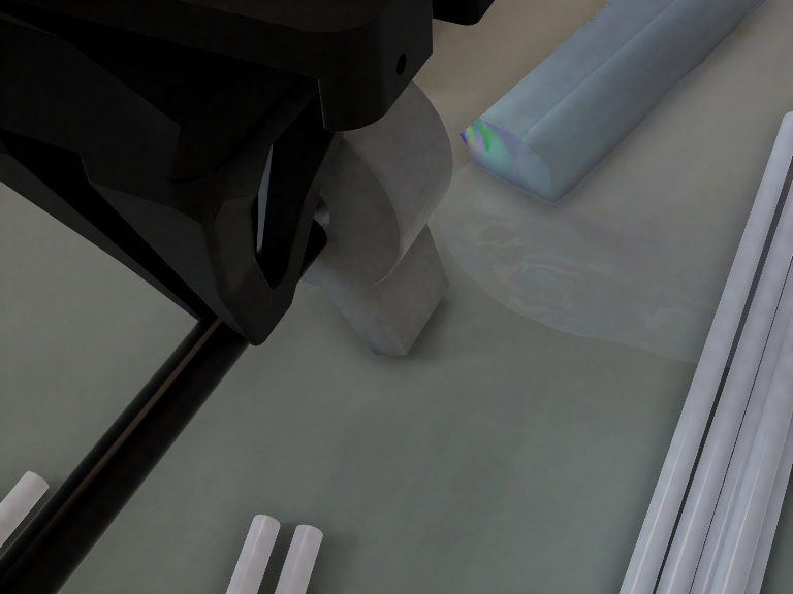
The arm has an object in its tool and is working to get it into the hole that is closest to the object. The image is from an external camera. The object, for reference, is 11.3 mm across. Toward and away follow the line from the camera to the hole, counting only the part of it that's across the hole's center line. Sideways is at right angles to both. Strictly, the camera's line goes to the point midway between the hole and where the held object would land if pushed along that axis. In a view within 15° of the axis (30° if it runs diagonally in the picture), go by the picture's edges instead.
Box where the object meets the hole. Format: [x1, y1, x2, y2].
[160, 130, 410, 380]
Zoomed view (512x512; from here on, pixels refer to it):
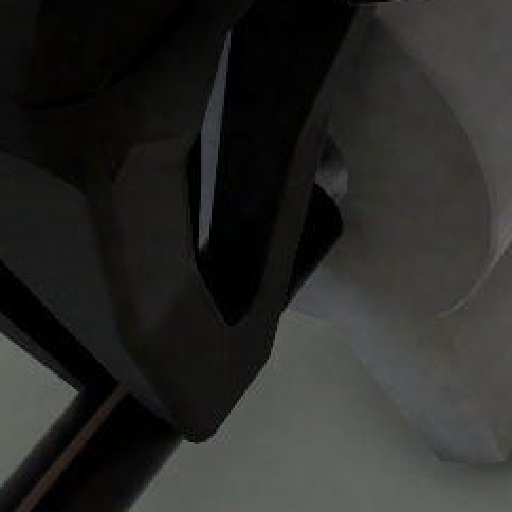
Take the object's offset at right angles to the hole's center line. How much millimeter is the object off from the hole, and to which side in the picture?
5.2 mm to the right
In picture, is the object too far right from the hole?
Yes
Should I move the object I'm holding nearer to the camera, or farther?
I should move it nearer.
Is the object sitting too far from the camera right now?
Yes
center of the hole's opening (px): (282,153)
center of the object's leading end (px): (298,209)
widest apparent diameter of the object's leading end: 101 px
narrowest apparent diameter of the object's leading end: 62 px
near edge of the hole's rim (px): (311,116)
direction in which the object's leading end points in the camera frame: [0.44, -0.66, 0.61]
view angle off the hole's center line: 52°
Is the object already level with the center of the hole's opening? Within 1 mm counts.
yes
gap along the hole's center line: 0.3 mm
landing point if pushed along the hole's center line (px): (299,207)
